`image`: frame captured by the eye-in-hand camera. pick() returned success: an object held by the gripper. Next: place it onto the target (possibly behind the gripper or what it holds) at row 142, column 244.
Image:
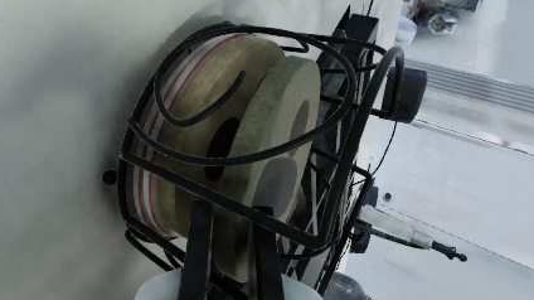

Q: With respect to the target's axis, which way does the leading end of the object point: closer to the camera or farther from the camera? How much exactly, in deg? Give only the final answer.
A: Closer, 3°
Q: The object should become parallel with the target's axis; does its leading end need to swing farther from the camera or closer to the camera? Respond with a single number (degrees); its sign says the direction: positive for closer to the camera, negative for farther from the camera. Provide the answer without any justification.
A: -3
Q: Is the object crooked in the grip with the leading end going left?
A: Yes
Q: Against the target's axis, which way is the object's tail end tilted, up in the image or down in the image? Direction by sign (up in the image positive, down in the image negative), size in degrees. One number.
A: 4
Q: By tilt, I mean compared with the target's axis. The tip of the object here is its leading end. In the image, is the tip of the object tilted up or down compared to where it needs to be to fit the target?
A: down
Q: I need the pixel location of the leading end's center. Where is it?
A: (266, 161)
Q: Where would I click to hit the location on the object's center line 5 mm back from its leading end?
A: (276, 165)
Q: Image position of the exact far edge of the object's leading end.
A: (287, 170)
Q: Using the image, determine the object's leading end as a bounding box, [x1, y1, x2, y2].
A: [210, 55, 302, 271]
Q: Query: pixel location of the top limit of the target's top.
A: (283, 48)
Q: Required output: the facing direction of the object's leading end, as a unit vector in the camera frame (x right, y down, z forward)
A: [-0.88, -0.25, 0.41]
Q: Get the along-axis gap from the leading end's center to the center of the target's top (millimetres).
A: 13.8 mm
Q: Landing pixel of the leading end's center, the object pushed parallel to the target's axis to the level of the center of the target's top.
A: (240, 150)
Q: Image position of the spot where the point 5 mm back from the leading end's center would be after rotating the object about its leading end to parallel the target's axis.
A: (276, 166)
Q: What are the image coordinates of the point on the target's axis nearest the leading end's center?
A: (269, 153)
